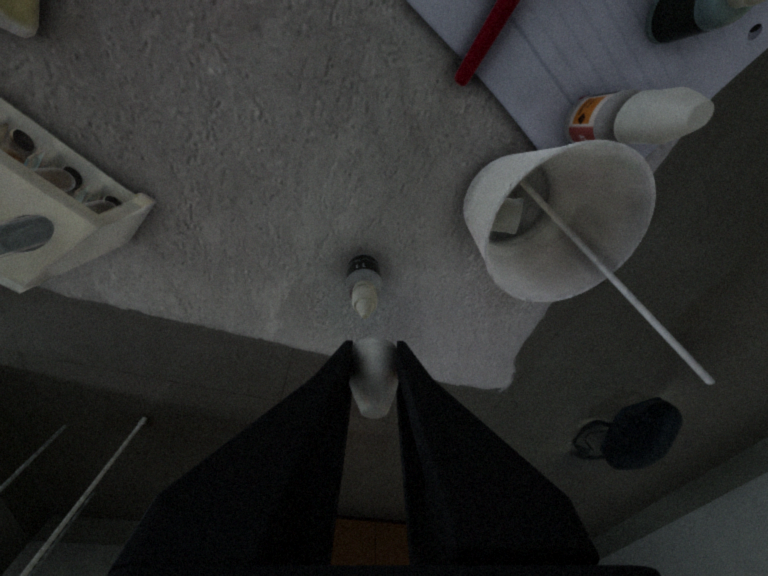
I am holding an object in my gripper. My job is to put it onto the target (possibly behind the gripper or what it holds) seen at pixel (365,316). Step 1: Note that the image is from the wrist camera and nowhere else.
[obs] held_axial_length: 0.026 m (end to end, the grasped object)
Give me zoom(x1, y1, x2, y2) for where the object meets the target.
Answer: zoom(290, 280, 450, 440)
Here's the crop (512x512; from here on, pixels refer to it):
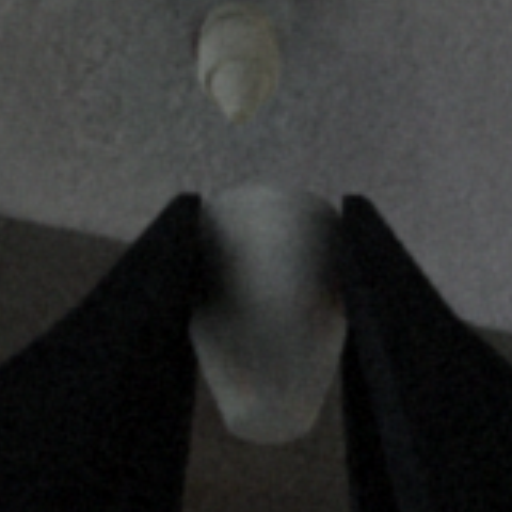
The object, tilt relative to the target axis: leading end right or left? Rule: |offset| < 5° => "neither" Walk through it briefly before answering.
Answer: Leading end at (267, 227)
20 mm back along its center line: (269, 378)
If it were straight, that would be at (271, 355)
The difference has a component of 1.4 px left
At about 8.98 px/mm, that's 1.4 / 8.98 = 0.2 mm
Its tail end leans asin(0.2 / 20) = 1° that way, so its leading end points right
Answer: neither
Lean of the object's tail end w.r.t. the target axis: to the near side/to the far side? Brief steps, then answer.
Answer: If it were straight, the object would be seen about 43° from end-on
It's seen about 56° from end-on
Its tail end leans 56 - 43 = 13° to the far side, so its leading end points to the near side
Answer: far side
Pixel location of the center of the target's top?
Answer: (240, 117)
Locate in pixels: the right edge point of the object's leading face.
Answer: (342, 226)
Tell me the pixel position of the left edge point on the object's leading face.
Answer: (192, 228)
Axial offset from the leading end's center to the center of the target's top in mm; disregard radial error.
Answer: 24.8 mm
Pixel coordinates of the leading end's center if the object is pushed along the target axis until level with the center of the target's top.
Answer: (264, 114)
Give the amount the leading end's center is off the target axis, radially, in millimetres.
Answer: 3.7
